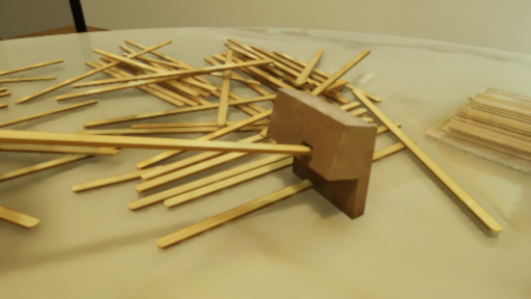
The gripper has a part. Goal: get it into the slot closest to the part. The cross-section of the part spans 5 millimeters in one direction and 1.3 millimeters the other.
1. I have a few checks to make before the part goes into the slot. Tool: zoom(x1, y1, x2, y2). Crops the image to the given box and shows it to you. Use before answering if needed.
zoom(230, 90, 340, 200)
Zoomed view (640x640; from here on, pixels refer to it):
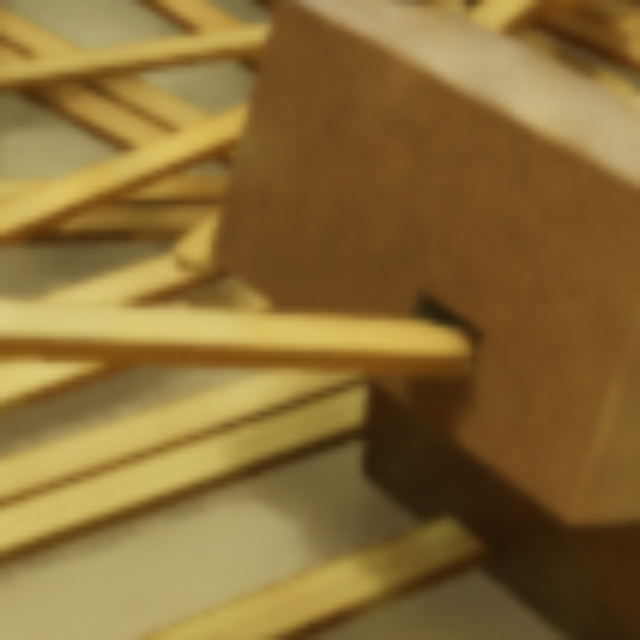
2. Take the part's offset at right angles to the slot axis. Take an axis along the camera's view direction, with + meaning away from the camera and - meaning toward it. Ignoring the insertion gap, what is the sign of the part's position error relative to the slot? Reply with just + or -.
-
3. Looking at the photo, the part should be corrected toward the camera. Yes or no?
No
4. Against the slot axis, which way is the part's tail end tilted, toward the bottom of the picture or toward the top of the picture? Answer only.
up
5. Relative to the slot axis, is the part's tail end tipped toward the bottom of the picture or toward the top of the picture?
up
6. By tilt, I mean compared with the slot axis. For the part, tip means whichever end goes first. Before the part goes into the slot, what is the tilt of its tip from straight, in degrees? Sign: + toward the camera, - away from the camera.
+6°
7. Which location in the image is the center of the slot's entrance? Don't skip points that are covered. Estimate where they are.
(445, 330)
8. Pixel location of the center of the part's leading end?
(461, 349)
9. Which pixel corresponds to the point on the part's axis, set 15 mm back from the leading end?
(239, 339)
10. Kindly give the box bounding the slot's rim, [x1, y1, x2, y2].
[408, 289, 484, 371]
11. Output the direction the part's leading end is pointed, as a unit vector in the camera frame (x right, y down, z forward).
[0.87, 0.04, 0.49]
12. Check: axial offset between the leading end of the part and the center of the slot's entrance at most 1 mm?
yes
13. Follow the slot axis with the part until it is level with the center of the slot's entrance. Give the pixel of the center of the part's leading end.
(470, 349)
